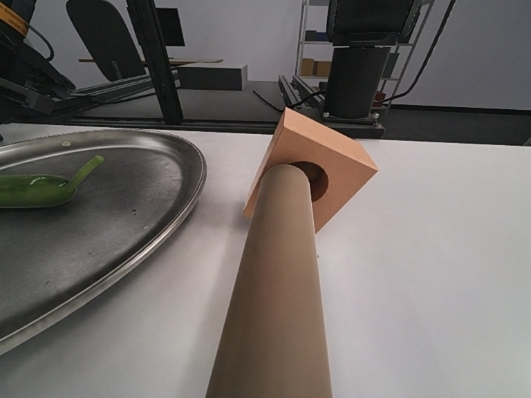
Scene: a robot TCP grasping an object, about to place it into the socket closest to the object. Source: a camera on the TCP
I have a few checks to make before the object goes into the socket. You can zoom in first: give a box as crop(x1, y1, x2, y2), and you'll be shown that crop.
crop(160, 60, 430, 330)
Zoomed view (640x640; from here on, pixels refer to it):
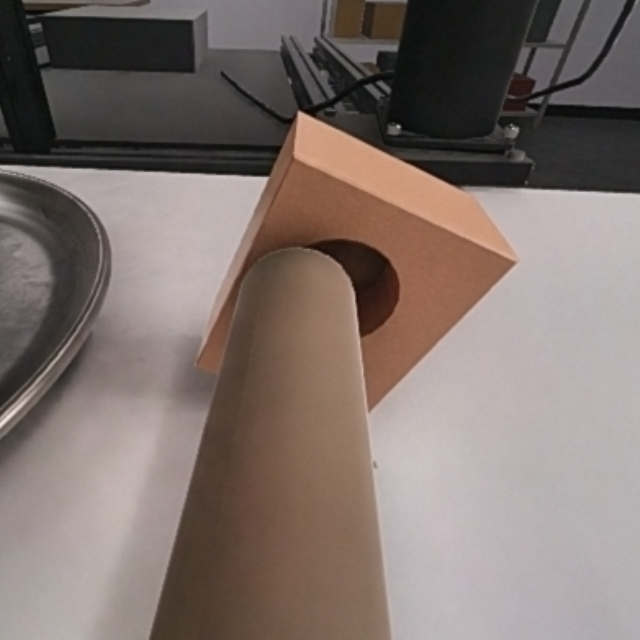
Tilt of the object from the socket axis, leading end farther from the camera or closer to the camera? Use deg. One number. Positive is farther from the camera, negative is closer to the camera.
0.8
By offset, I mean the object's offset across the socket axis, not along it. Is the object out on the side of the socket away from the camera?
No
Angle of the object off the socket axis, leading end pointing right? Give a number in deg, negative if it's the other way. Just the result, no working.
0.5
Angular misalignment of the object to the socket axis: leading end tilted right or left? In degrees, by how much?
0.5° right
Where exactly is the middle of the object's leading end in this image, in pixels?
[296, 293]
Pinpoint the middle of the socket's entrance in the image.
[333, 296]
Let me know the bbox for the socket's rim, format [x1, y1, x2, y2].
[270, 238, 400, 343]
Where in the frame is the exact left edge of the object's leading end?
[243, 293]
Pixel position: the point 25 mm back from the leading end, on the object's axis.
[290, 367]
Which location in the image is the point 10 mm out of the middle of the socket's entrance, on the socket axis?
[335, 322]
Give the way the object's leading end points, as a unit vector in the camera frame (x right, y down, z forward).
[0.13, -0.63, 0.77]
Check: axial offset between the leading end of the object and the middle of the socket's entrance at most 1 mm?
yes
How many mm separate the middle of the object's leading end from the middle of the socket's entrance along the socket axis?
0.5 mm
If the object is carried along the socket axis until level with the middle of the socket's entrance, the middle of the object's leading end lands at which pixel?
[296, 291]
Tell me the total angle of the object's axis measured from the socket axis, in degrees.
0.9
